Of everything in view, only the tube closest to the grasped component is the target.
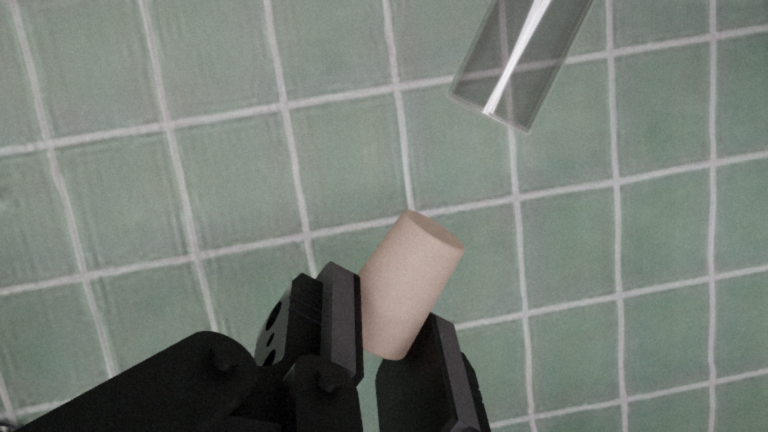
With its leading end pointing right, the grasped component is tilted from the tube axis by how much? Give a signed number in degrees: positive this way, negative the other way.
+7
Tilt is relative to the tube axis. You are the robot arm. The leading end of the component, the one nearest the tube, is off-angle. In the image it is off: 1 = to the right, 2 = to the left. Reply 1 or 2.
1
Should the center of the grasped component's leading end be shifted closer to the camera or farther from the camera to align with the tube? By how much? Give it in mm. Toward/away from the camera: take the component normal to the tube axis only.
Hard to tell from this view: somewhere between 10.0 mm closer and 13.0 mm farther. I'd look again from closer, or from another side.
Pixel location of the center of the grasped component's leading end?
(435, 228)
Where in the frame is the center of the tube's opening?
(486, 116)
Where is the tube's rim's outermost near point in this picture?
(485, 117)
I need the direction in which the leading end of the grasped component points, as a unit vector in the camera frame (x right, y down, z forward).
[0.52, -0.83, -0.21]
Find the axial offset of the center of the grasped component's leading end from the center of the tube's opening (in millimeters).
25.5
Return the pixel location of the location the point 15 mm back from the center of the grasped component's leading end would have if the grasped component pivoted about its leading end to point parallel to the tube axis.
(405, 290)
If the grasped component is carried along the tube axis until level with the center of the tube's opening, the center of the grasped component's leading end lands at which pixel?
(488, 118)
